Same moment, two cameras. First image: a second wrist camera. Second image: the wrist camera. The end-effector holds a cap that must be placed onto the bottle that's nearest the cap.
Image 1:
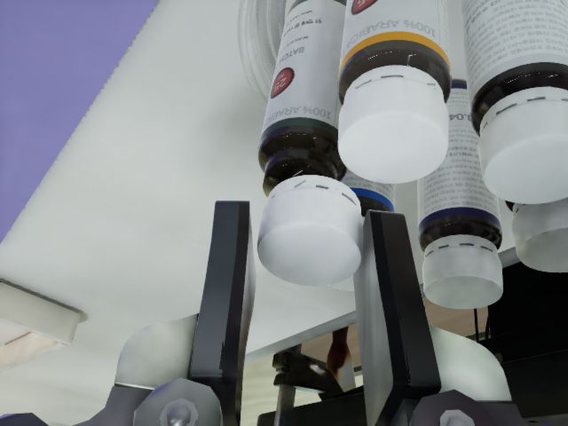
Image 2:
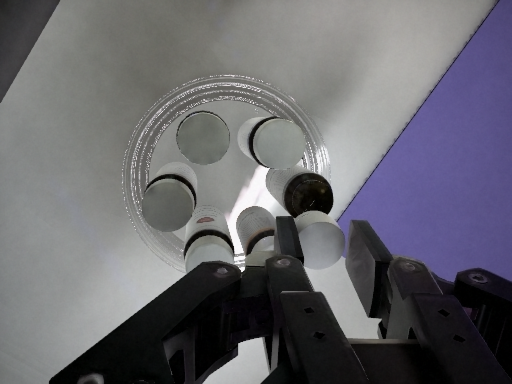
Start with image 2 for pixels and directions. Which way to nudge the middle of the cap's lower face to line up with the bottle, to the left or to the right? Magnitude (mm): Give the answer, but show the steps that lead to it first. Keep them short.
Leading end at [311, 233], bottle at [314, 201]
Gap along the axis ≈ 12.5 mm
Pushed straight on, it lands at [304, 225]
Its miss has a component of 9.1 px to the left
Scale that way ≈ 2.14 px/mm
Offset = 9.1 / 2.14 = 4.3 mm
=> Right, 4.3 mm
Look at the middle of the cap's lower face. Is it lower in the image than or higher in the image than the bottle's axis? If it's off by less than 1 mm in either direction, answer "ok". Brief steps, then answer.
Leading end at [311, 233], bottle at [314, 201]
Gap along the axis ≈ 12.5 mm
Pushed straight on, it lands at [304, 225]
Its miss has a component of 24.2 px toward the bottom of the picture
Scale that way ≈ 2.15 px/mm
Offset = 24.2 / 2.15 = 11.3 mm
=> Lower
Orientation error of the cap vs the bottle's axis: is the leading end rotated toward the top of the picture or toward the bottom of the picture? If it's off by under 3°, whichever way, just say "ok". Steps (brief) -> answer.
Leading end at [311, 233]
10 mm back along its center line: [317, 242]
If it were straight, that would be at [318, 239]
The difference has a component of 3.2 px toward the bottom of the picture
At about 2.39 px/mm, that's 3.2 / 2.39 = 1.3 mm
Its rear end leans asin(1.3 / 10) = 7° that way, so its leading end points toward the top of the picture
=> Up
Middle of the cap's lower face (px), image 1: [313, 208]
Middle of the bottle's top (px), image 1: [298, 191]
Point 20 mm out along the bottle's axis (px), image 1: [288, 260]
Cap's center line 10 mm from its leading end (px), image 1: [310, 244]
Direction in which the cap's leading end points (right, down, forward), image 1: [0.11, -0.74, 0.66]
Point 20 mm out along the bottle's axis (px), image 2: [327, 210]
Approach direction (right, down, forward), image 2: [-0.13, -0.17, 0.98]
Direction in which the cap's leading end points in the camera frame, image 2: [-0.11, -0.30, 0.95]
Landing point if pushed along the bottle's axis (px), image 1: [318, 164]
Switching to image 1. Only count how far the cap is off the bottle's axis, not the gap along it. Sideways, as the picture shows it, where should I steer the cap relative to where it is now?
Further left
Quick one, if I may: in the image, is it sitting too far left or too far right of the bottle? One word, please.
right
